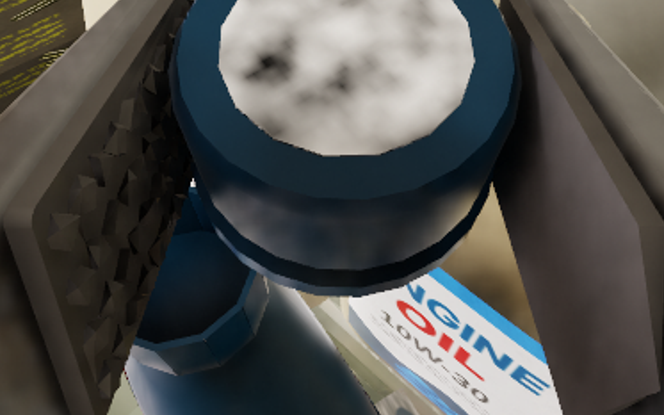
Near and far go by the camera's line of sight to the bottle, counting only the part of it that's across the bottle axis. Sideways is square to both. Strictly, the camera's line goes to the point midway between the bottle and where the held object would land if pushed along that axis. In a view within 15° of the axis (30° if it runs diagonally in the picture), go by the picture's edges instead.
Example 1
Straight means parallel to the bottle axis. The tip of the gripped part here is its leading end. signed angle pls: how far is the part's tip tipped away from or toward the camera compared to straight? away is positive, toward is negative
+3.4°
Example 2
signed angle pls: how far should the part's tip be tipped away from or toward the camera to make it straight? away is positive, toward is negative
-3.4°
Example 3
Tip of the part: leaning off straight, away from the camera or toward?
Away
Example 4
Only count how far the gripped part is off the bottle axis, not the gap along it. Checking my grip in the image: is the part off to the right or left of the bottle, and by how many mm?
Right, 32.6 mm
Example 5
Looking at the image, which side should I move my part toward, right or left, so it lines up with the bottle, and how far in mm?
Left, 32.6 mm
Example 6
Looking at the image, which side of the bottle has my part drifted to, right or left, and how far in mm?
Right, 32.6 mm
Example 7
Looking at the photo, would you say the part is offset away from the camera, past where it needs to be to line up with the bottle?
No
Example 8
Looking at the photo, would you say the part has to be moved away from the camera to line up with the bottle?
Yes
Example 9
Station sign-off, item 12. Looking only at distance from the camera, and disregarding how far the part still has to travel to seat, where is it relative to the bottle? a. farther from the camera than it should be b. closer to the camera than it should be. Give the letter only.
b
